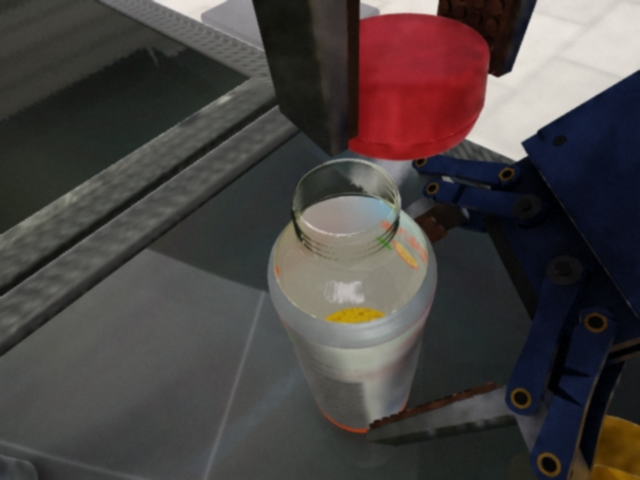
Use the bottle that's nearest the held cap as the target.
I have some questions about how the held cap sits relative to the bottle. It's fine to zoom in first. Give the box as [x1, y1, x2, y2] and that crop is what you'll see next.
[240, 0, 560, 320]
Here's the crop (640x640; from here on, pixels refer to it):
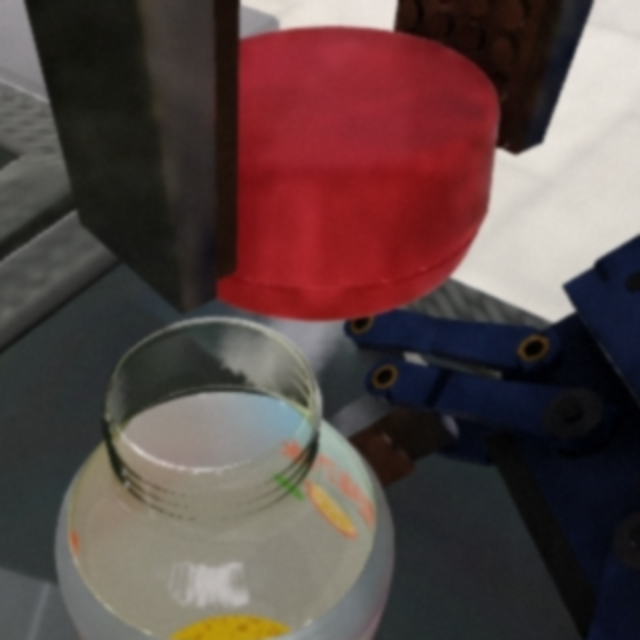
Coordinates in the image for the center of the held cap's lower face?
(312, 233)
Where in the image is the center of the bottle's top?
(208, 390)
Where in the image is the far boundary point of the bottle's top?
(210, 316)
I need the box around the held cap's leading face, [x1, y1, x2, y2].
[165, 157, 467, 328]
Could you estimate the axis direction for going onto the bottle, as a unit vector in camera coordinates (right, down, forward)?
[0.11, 0.59, 0.80]
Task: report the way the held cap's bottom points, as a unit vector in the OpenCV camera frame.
[0.07, 0.64, 0.76]
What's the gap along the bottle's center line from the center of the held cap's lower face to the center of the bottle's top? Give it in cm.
1.85 cm
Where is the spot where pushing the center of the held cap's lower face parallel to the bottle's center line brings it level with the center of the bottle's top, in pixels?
(307, 340)
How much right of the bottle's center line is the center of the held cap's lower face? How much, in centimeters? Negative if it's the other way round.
+1.40
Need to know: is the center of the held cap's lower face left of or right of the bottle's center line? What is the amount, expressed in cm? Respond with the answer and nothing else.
right, 1.40 cm
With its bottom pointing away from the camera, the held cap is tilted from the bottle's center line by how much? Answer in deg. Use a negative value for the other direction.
-4
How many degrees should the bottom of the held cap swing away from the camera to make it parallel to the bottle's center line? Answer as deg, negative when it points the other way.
+4
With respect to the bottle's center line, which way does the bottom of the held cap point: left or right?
left
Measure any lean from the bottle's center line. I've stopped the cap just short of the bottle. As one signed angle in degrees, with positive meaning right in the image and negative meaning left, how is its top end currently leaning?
2°
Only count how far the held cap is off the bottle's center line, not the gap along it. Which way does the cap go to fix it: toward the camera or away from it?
Toward the camera, 9.2 mm.
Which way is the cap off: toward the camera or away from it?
Away from the camera, 9.2 mm.
